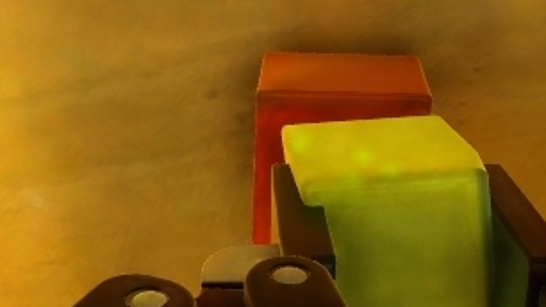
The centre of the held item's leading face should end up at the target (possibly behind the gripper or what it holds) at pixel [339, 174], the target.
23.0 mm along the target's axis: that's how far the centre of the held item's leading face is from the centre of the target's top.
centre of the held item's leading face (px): (369, 199)
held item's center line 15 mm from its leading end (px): (375, 236)
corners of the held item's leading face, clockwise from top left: (280, 124), (441, 106), (454, 272), (302, 286)
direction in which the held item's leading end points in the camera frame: [0.08, -0.31, 0.95]
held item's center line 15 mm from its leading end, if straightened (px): (375, 237)
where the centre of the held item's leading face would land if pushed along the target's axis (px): (361, 151)
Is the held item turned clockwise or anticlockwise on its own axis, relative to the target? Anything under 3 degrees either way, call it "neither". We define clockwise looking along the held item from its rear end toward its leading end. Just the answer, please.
anticlockwise
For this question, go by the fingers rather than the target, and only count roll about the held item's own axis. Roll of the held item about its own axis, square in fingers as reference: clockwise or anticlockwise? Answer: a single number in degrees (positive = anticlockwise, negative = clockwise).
+9
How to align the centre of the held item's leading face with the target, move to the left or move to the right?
left
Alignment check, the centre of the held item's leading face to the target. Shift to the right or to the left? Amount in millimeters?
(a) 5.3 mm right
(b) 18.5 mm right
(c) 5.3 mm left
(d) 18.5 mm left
c
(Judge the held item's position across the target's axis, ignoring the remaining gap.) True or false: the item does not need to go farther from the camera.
False
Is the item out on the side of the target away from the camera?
No
